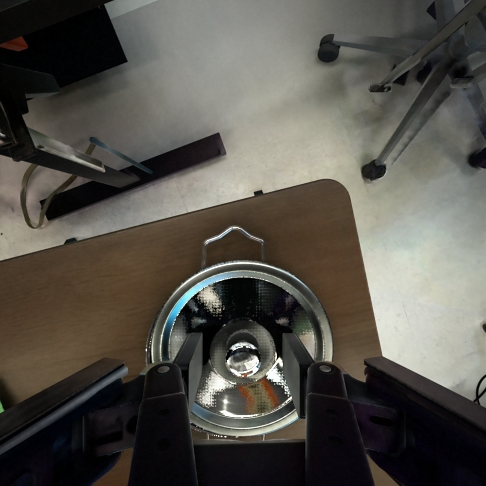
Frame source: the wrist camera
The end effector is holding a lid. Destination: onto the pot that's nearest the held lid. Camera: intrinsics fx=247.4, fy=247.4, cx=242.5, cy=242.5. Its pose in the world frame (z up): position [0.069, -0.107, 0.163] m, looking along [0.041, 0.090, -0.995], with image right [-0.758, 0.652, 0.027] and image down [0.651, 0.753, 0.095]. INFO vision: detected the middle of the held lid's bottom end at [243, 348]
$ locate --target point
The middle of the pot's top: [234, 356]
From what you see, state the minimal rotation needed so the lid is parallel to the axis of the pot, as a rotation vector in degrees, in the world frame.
[-1, 0, 0]
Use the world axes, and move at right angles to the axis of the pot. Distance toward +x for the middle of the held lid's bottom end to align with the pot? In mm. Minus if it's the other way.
7.2
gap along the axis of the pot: 1.3 mm
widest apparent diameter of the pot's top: 177 px
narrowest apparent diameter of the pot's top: 167 px
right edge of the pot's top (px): [323, 353]
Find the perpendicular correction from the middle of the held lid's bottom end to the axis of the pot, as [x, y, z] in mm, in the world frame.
[7.2, 1.2, 0.0]
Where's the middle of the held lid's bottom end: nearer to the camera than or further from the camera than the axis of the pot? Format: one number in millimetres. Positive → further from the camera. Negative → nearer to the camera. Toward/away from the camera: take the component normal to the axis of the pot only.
-5.5
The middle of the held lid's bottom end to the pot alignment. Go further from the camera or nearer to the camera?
further
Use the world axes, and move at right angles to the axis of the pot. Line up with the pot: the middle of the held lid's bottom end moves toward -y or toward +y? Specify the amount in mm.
+y, 1.2 mm
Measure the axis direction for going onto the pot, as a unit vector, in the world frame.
[0.00, 0.00, -1.00]
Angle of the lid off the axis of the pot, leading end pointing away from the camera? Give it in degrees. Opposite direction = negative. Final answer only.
1.0
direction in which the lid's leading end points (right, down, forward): [-0.01, -0.08, 1.00]
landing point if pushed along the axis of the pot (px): [243, 347]
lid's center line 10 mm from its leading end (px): [243, 358]
